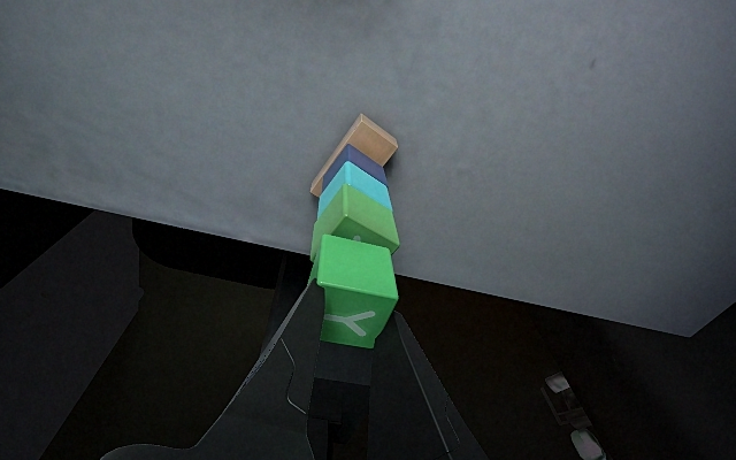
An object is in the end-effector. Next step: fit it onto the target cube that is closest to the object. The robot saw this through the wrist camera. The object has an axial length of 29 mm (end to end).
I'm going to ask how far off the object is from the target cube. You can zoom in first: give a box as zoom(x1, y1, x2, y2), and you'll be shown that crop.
zoom(260, 150, 450, 340)
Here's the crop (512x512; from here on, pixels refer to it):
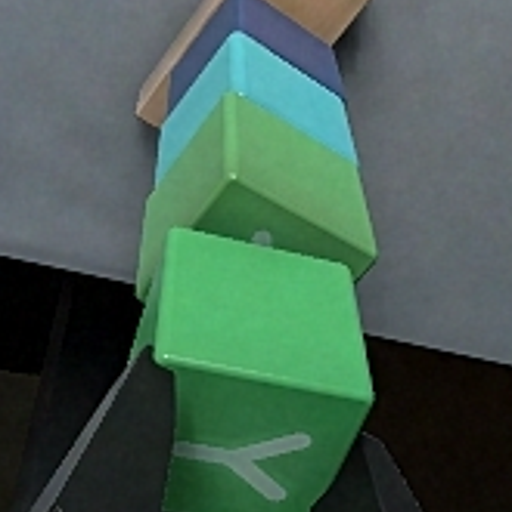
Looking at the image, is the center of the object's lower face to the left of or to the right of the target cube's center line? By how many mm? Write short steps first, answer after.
Leading end at (236, 314), target cube at (256, 279)
Gap along the axis ≈ 3.1 mm
Pushed straight on, it lands at (236, 302)
Its miss has a component of 20.8 px to the left
Scale that way ≈ 6.21 px/mm
Offset = 20.8 / 6.21 = 3.3 mm
So: 3.3 mm left
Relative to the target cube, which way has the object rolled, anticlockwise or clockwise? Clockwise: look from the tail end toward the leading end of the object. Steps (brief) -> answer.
Across its leading end, its midline runs from (146, 296) to (323, 332)
Matched to the target cube, that would run from (157, 275) to (310, 351)
So it's rolled about 18° anticlockwise
So: Anticlockwise
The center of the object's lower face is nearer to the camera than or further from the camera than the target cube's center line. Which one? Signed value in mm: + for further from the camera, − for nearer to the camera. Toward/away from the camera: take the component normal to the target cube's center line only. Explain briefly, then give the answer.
Leading end at (236, 314), target cube at (256, 279)
Gap along the axis ≈ 3.1 mm
Pushed straight on, it lands at (236, 302)
Its miss has a component of 22.0 px further from the camera
Scale that way ≈ 4.83 px/mm
Offset = 22.0 / 4.83 = 4.6 mm
So: 4.6
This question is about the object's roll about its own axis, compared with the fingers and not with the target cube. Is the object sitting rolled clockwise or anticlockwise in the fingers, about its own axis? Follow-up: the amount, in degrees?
15° anticlockwise
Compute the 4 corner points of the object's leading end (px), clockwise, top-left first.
(168, 221), (353, 263), (295, 395), (127, 363)
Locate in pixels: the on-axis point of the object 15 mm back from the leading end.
(237, 380)
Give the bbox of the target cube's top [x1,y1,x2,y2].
[129, 171, 384, 371]
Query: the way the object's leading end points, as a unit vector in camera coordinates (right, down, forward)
[-0.06, -0.55, 0.83]
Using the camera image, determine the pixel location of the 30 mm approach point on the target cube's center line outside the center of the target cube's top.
(264, 417)
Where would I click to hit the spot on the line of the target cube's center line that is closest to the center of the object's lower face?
(257, 291)
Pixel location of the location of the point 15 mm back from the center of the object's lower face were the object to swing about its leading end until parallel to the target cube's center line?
(238, 380)
